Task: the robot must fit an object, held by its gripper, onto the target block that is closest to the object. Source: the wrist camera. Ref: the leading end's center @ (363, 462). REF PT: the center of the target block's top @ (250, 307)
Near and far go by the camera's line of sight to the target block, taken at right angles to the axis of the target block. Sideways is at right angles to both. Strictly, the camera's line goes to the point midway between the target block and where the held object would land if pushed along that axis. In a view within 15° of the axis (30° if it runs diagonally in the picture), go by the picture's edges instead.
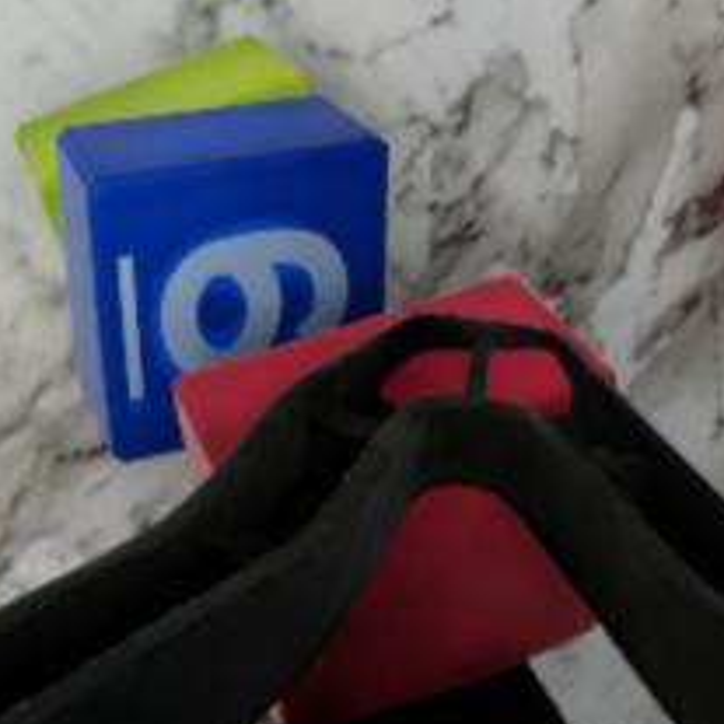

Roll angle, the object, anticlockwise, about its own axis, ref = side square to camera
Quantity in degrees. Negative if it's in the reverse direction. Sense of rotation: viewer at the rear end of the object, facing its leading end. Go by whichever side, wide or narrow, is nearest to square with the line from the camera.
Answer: -20

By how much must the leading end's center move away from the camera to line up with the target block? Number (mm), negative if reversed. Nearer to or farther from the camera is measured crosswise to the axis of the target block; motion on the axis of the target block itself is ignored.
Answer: -6

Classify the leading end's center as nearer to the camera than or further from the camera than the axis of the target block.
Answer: further

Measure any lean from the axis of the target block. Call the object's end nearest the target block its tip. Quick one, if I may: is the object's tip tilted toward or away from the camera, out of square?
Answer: Toward

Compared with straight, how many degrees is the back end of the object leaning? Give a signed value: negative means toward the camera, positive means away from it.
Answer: +4°

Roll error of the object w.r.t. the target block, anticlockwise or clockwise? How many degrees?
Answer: 7° anticlockwise

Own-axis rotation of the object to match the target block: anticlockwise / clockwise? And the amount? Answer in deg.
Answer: 7° clockwise
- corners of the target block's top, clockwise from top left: (86, 182), (394, 136), (387, 406), (114, 470)
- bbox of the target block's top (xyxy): [86, 136, 394, 470]
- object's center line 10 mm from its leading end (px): (416, 538)
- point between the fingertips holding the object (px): (464, 506)
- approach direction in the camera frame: [-0.53, -0.31, 0.79]
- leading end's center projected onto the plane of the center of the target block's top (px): (273, 350)
